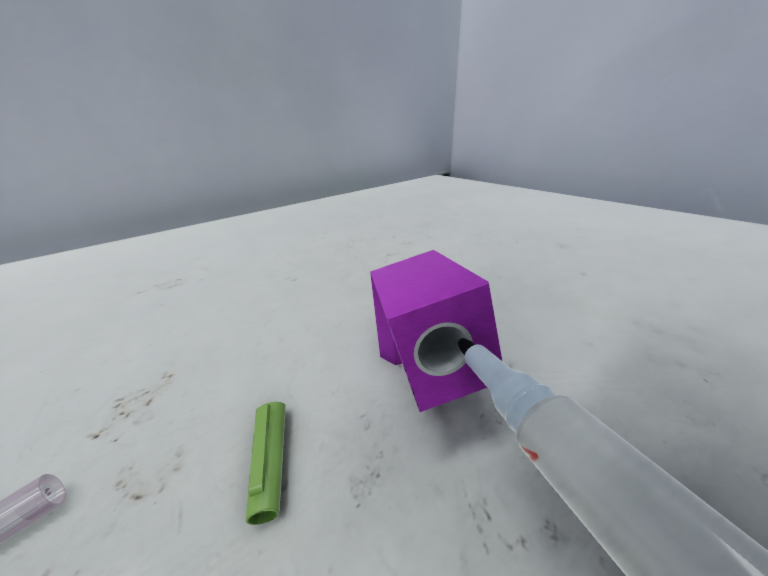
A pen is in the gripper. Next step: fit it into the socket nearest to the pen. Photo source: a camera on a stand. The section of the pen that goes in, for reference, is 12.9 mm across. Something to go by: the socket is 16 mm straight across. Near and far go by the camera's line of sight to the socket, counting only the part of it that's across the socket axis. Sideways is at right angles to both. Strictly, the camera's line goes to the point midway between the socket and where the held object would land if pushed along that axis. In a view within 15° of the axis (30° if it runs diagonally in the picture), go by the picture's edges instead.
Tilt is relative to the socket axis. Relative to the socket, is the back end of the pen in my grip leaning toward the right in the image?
Yes
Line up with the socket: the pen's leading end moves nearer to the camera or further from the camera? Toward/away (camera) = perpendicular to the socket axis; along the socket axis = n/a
further
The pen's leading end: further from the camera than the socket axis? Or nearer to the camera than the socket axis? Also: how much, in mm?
0.9 mm nearer
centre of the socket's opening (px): [443, 350]
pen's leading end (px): [460, 340]
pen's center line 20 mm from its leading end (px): [506, 384]
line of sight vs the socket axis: 38 deg
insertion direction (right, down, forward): [-0.15, -0.32, 0.93]
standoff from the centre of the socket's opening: 1.9 mm
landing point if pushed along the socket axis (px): [457, 337]
